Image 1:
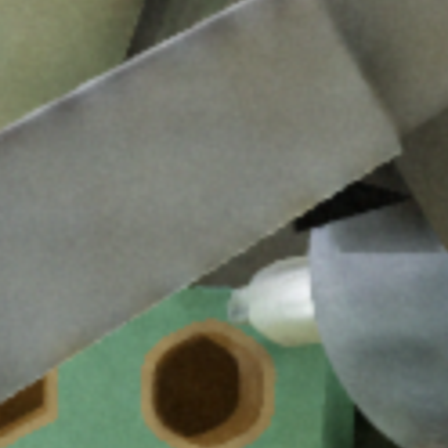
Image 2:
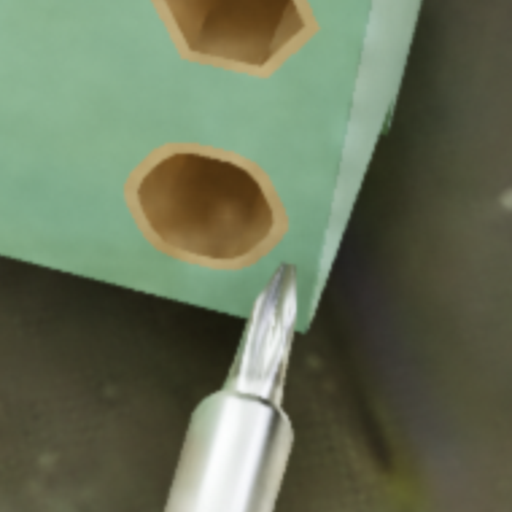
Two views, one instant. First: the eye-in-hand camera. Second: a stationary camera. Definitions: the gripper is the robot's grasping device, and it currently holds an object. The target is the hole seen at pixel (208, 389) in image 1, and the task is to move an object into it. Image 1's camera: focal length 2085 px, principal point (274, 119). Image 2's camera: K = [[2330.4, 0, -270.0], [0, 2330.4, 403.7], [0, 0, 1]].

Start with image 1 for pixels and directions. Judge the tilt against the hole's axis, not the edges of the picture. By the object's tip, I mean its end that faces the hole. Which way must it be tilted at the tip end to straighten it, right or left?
right

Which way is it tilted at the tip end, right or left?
left

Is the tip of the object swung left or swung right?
It's swung left.

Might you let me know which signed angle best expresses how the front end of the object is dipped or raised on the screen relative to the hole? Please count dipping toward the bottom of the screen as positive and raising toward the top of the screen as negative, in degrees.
+2°

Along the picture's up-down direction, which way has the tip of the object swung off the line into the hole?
Downward

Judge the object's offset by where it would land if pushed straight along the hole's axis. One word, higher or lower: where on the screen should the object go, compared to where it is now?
lower

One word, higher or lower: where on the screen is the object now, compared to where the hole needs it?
higher

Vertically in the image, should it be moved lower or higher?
Lower

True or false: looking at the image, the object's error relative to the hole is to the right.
True
